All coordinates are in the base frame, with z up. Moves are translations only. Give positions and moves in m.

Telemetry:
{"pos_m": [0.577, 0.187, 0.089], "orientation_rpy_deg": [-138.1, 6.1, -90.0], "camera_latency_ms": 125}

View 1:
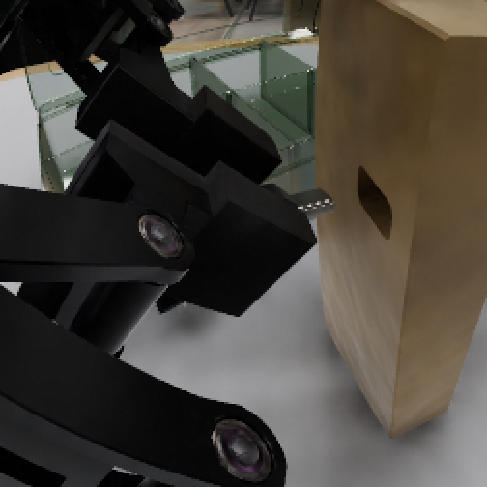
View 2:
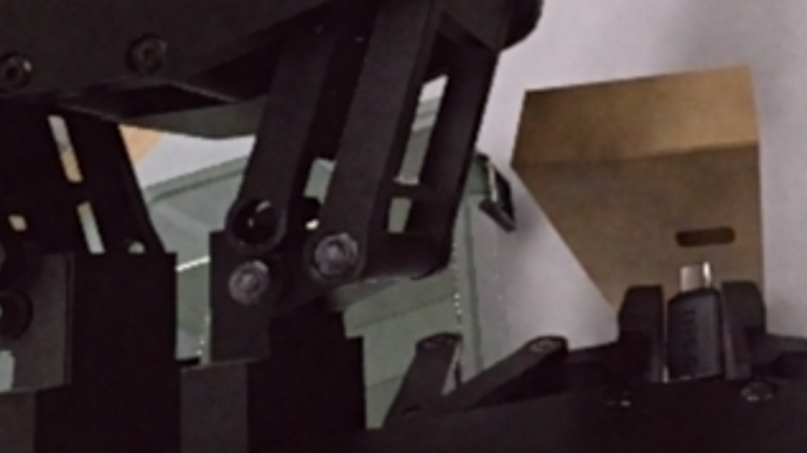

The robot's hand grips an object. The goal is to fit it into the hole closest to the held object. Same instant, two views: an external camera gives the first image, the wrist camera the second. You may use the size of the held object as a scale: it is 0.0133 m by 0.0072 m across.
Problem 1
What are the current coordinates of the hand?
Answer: [0.577, 0.187, 0.089]
